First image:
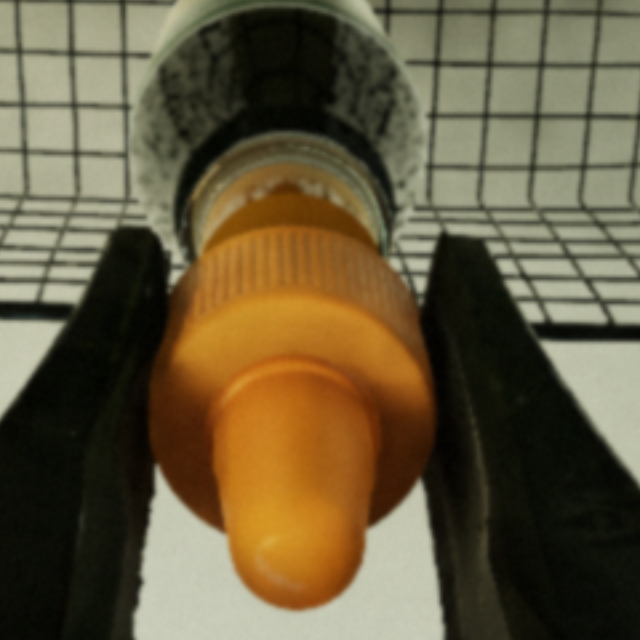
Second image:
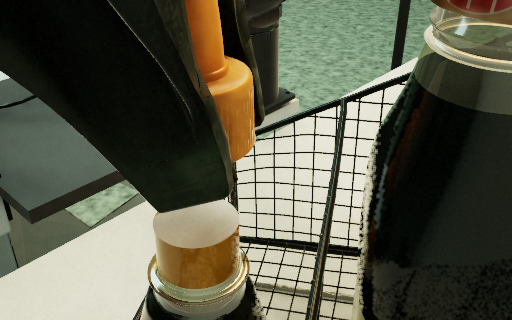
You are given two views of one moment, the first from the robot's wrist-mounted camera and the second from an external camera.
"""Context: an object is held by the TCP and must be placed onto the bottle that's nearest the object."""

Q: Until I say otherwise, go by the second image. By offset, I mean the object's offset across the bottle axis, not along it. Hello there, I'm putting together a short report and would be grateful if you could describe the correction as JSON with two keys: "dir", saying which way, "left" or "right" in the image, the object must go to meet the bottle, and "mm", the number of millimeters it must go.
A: {"dir": "left", "mm": 1.7}

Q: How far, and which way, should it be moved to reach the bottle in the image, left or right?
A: 1.7 mm left

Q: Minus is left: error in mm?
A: 1.7 mm
